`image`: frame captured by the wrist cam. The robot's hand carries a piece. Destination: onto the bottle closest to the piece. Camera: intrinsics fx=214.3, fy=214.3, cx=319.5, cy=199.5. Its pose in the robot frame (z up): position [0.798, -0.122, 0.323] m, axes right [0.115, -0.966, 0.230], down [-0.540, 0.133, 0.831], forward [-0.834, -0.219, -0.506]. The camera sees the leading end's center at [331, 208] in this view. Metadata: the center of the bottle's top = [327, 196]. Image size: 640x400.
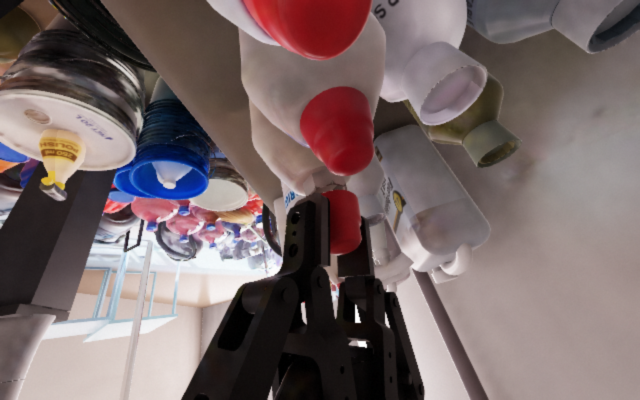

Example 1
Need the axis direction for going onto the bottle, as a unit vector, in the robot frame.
[0.00, 0.00, -1.00]
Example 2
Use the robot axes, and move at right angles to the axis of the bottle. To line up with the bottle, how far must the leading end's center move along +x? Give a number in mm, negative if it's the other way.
0
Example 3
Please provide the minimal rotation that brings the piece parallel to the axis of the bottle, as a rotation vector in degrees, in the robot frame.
[1, -9, 0]
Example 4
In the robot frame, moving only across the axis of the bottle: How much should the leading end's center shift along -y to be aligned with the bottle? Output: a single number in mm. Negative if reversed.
0
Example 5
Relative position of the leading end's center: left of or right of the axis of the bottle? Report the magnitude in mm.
0 mm
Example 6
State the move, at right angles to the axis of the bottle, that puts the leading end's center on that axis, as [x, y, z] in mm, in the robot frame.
[-0.2, 0.1, 0.0]
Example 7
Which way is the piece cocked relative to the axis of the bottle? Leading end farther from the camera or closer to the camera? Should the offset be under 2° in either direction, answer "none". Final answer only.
Farther
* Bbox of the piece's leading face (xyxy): [303, 188, 357, 224]
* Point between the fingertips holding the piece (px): [333, 219]
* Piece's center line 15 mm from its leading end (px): [337, 227]
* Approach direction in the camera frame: [-0.23, -0.83, 0.51]
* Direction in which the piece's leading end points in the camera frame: [-0.23, -0.74, 0.63]
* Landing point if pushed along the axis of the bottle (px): [327, 196]
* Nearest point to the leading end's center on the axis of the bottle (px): [330, 208]
